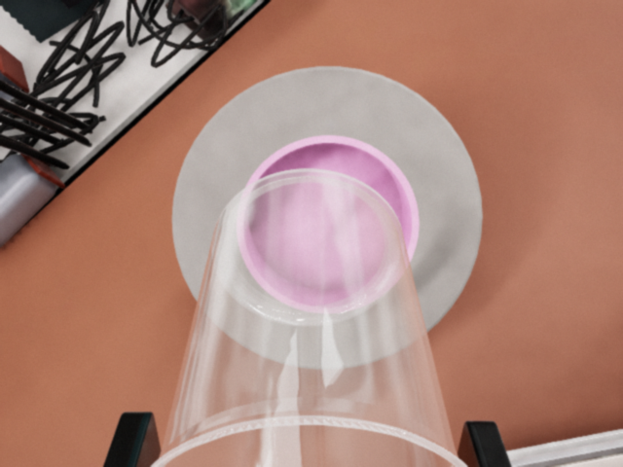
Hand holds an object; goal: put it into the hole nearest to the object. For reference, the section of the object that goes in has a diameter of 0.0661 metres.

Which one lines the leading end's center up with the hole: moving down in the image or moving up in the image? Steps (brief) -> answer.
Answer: Leading end at (308, 248), hole at (328, 228)
Gap along the axis ≈ 29.5 mm
Pushed straight in, it lands at (307, 229)
Its miss has a component of 1.6 px down in the image
Scale that way ≈ 2.43 px/mm
Offset = 1.6 / 2.43 = 0.7 mm
Answer: Up
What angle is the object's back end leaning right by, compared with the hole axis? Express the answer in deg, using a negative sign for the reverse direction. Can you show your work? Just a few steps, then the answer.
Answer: Leading end at (308, 248)
50 mm back along its center line: (308, 356)
If it were straight, that would be at (311, 298)
The difference has a component of 3.1 px left
At about 3.7 px/mm, that's 3.1 / 3.7 = 0.8 mm
Its back end leans asin(0.8 / 50) = 1° that way, so its leading end points right
Answer: -1
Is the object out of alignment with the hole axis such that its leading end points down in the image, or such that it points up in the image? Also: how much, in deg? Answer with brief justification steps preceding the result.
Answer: Leading end at (308, 248)
50 mm back along its center line: (308, 356)
If it were straight, that would be at (311, 298)
The difference has a component of 63.0 px down in the image
At about 3.45 px/mm, that's 63.0 / 3.45 = 18.3 mm
Its back end leans asin(18.3 / 50) = 21° that way, so its leading end points up in the image
Answer: 21 deg up
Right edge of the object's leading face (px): (401, 249)
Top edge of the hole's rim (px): (328, 142)
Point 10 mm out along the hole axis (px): (329, 233)
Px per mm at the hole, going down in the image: 2.4
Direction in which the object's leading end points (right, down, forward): [0.00, -0.57, 0.82]
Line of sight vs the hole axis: 13 deg
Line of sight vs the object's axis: 36 deg
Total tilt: 21 deg
